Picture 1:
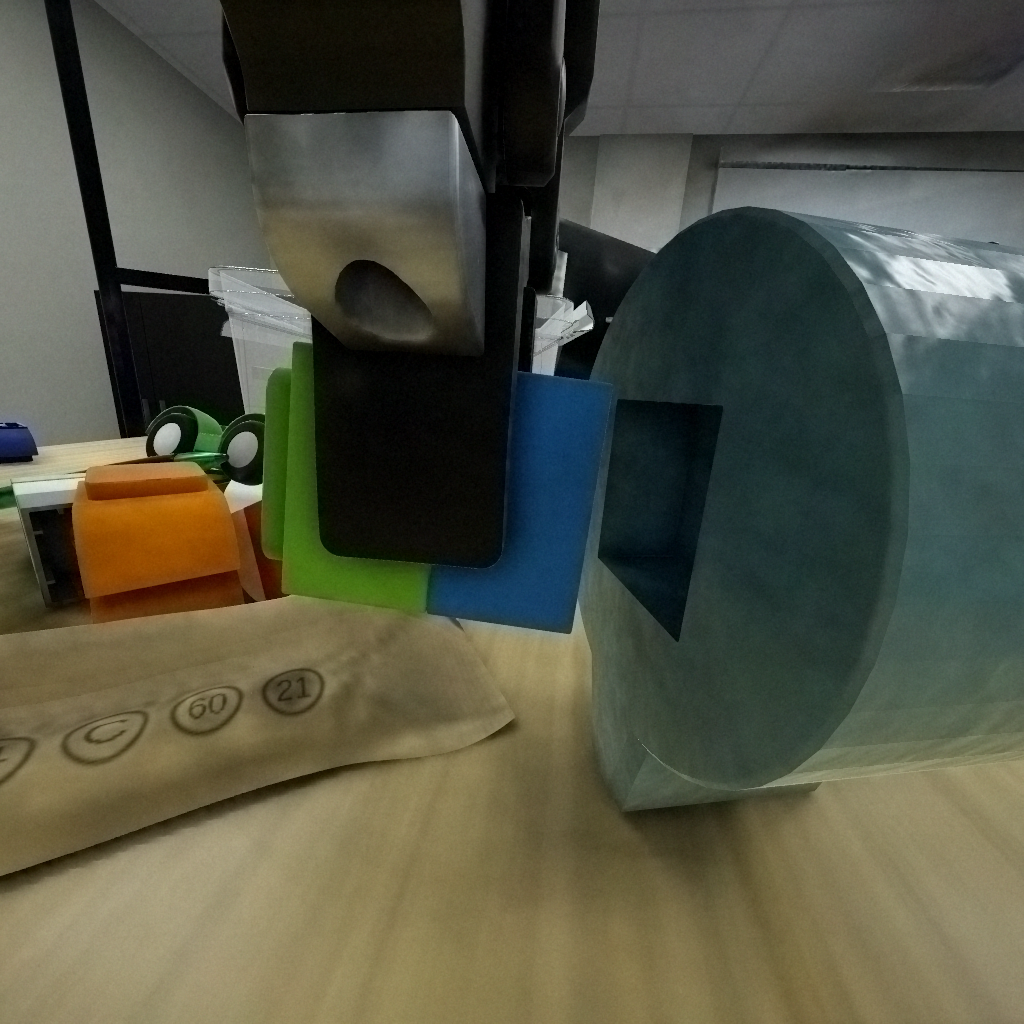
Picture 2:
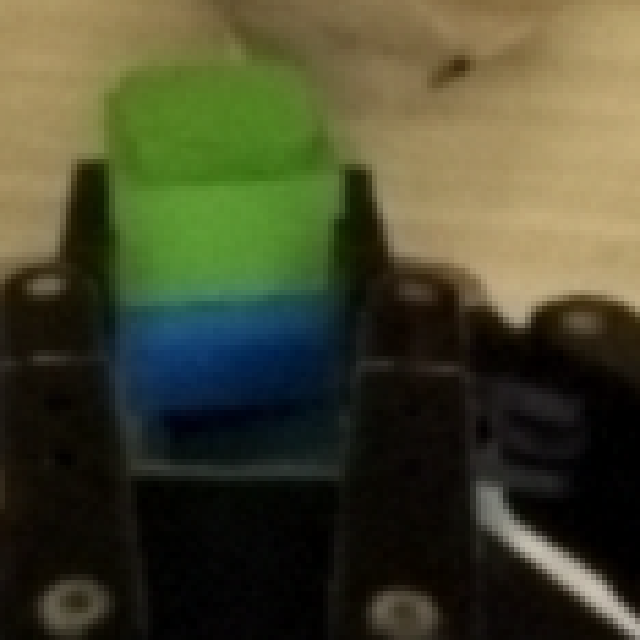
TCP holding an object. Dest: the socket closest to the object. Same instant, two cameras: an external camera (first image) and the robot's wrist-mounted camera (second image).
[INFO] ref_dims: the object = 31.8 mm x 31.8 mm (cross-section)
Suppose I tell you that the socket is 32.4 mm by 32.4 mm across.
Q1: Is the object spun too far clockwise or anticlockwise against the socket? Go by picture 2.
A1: anticlockwise

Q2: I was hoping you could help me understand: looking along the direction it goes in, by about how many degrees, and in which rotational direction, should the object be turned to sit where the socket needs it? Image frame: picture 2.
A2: 6° clockwise

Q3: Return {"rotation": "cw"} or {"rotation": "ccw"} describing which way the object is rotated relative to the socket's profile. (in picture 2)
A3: {"rotation": "ccw"}

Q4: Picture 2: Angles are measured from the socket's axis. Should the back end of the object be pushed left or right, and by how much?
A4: Left, 11°

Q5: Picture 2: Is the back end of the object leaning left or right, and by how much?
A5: Right, 11°

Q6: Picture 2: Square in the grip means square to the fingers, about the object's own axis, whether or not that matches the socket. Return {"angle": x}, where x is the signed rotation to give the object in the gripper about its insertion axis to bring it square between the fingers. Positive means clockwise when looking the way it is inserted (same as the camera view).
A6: {"angle": 7}

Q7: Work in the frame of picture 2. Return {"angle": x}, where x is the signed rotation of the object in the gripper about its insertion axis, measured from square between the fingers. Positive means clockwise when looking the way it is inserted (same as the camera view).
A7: {"angle": -7}

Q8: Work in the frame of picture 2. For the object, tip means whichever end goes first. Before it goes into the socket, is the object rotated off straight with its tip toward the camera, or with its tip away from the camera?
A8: It's rotated with its tip away from the camera.

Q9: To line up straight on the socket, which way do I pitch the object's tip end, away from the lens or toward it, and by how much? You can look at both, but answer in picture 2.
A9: Toward the lens, 5°

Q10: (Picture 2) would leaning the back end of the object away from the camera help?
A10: yes
